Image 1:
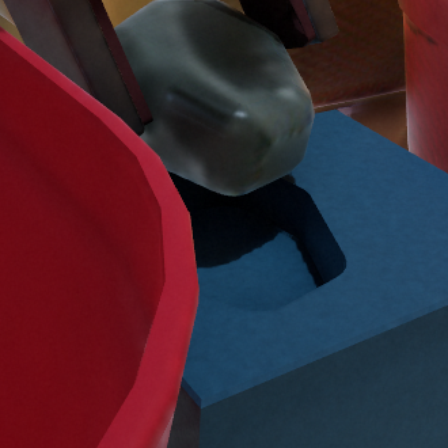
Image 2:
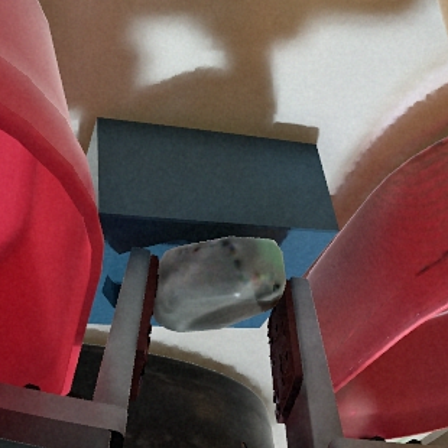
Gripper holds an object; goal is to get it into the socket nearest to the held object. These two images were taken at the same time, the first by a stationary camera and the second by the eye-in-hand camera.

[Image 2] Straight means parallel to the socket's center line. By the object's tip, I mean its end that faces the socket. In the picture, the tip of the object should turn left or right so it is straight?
left
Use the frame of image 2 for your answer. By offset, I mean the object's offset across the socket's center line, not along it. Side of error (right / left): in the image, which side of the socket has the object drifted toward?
Right
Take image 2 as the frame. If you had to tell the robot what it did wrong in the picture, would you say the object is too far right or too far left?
I'd say it's too far right.
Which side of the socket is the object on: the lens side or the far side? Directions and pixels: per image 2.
the lens side
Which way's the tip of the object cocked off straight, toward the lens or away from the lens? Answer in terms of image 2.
Toward
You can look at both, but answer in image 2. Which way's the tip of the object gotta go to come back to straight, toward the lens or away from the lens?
Away
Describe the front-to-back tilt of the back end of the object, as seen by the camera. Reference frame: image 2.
Leaning away from the camera
